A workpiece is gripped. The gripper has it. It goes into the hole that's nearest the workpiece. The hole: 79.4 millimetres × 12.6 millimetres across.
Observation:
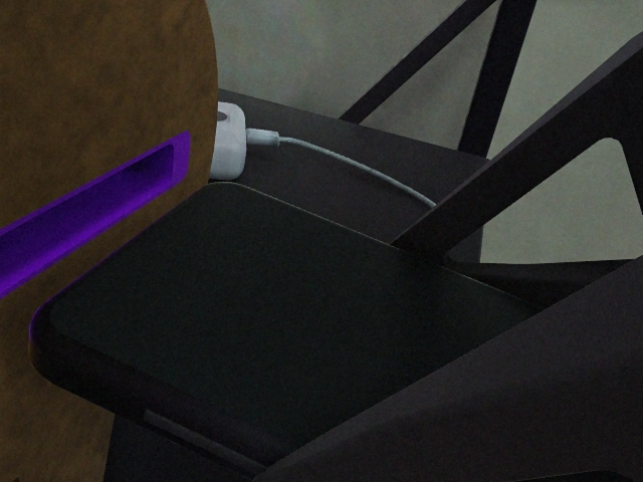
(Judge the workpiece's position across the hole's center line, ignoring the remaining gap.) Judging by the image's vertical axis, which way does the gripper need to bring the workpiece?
Up
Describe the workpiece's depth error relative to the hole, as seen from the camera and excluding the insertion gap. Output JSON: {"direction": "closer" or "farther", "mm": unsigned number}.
{"direction": "closer", "mm": 2}
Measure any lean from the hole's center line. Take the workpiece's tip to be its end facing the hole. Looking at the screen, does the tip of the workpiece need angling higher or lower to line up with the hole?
Lower
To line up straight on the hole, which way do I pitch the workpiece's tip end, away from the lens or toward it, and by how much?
Away from the lens, 4°
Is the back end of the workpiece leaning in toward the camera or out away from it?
away
